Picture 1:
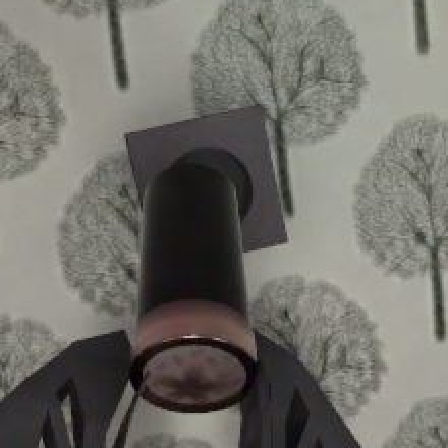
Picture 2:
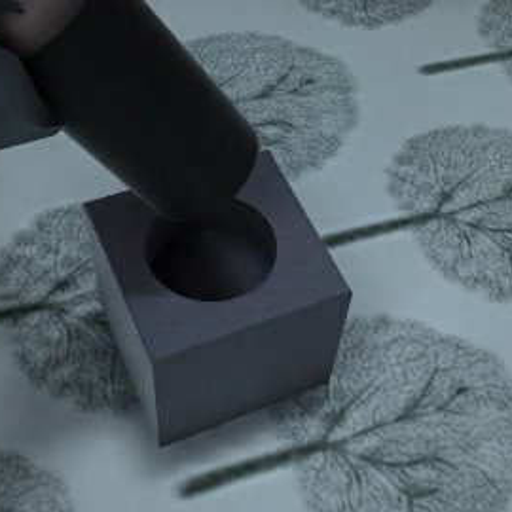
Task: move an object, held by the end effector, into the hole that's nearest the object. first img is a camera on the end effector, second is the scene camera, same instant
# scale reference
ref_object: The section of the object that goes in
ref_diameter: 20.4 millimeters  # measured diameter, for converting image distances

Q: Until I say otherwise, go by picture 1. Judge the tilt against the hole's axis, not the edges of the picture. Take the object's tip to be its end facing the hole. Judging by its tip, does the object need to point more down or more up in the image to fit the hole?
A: down

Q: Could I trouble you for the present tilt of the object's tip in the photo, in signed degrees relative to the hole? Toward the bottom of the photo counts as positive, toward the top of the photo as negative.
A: -33°

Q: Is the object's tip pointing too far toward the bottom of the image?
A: No

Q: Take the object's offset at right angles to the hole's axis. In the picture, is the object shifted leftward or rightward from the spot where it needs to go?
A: It's shifted leftward.

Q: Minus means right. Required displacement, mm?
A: -5.8 mm

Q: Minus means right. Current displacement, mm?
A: 5.8 mm

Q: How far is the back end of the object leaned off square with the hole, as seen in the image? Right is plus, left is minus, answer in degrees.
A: -4°

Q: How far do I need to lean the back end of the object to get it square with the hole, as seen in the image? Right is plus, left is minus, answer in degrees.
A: 4°

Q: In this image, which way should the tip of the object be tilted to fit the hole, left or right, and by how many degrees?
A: Left, 4 degrees
